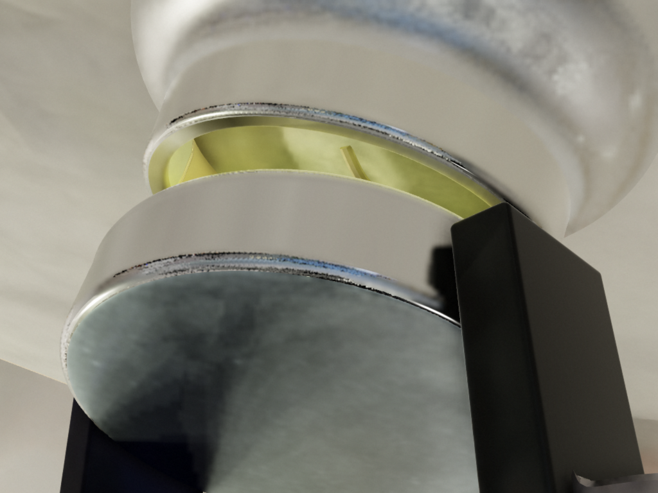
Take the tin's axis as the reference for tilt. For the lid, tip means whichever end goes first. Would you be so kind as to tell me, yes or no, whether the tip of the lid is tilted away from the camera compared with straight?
Yes
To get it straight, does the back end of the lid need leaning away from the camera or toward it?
Away from the camera
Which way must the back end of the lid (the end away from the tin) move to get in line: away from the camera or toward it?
Away from the camera
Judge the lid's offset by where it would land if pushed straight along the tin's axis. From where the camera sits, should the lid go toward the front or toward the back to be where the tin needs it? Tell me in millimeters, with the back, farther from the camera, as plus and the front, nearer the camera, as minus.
-4 mm
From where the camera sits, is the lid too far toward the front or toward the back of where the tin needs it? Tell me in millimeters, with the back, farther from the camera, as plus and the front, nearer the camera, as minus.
+4 mm
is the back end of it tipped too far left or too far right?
right
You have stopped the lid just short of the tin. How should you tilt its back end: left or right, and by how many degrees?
Left, 5°
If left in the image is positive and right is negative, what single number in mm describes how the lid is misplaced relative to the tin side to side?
-1 mm
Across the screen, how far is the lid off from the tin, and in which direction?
1 mm to the right
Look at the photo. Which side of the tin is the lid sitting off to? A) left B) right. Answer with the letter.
B
